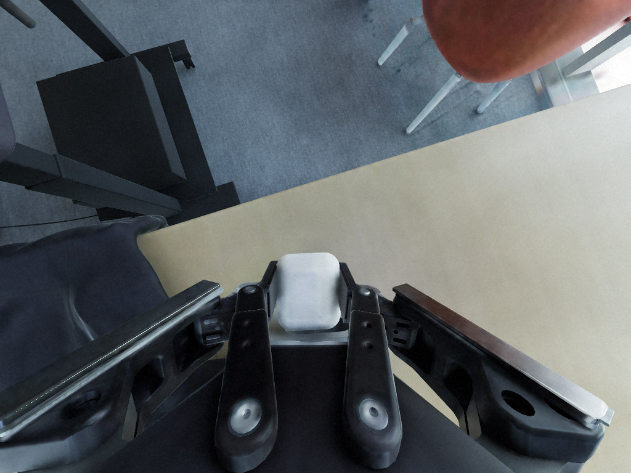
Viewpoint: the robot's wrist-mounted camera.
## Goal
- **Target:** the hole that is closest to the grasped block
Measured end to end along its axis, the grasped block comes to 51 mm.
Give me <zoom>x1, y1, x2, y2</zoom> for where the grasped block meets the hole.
<zoom>190, 230, 350, 390</zoom>
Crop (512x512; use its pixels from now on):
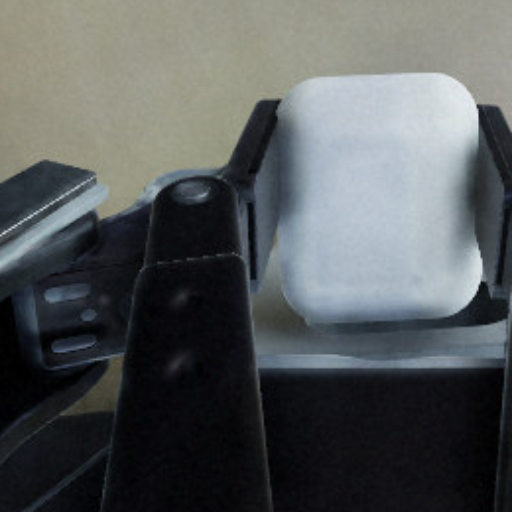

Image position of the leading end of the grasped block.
(382, 311)

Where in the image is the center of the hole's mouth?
(412, 305)

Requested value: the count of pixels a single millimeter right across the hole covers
4.5

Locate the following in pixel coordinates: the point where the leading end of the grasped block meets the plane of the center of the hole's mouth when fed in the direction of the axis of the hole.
(382, 317)

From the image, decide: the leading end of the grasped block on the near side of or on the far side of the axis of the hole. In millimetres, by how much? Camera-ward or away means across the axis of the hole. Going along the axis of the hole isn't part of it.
near side, 5.5 mm

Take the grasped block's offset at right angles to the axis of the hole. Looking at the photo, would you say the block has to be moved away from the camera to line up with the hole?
Yes

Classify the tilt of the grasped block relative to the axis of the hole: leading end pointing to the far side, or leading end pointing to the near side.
far side

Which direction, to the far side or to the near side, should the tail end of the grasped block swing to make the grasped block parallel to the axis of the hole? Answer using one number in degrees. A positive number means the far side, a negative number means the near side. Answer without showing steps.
9

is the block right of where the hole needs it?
no

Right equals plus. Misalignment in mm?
-6.6 mm
